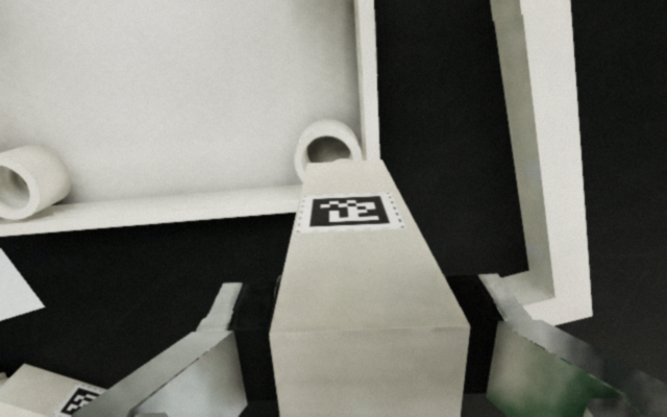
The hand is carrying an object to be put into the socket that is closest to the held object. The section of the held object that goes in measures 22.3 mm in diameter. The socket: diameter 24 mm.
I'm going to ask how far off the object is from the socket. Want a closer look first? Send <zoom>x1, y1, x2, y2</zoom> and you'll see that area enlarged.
<zoom>260, 110, 420, 270</zoom>
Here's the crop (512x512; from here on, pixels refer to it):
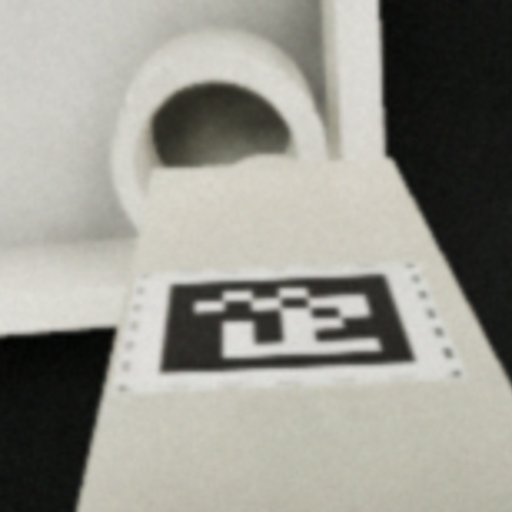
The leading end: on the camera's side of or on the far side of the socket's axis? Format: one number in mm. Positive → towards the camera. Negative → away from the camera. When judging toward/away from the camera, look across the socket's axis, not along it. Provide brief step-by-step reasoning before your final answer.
Leading end at [269, 218], socket at [216, 162]
Gap along the axis ≈ 4.0 mm
Pushed straight in, it lands at [268, 210]
Its miss has a component of 50.5 px away from the camera
Scale that way ≈ 6.43 px/mm
Offset = 50.5 / 6.43 = 7.9 mm
Final answer: -7.9
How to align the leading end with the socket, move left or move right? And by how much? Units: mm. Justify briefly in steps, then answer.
Leading end at [269, 218], socket at [216, 162]
Gap along the axis ≈ 4.0 mm
Pushed straight in, it lands at [268, 210]
Its miss has a component of 49.5 px right
Scale that way ≈ 6.6 px/mm
Offset = 49.5 / 6.6 = 7.5 mm
Final answer: Left, 7.5 mm
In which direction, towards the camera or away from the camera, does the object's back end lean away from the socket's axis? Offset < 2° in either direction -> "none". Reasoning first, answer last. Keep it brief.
Leading end at [269, 218]
50 mm back along its center line: [284, 351]
If it were straight, that would be at [285, 352]
The difference has a component of 1.1 px towards the camera
At about 8.36 px/mm, that's 1.1 / 8.36 = 0.1 mm
Its back end leans asin(0.1 / 50) = 0° that way
Final answer: none
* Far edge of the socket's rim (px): [221, 240]
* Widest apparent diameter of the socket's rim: 161 px
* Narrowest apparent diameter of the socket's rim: 157 px
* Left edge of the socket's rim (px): [135, 167]
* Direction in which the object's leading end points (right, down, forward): [-0.01, -0.37, 0.93]
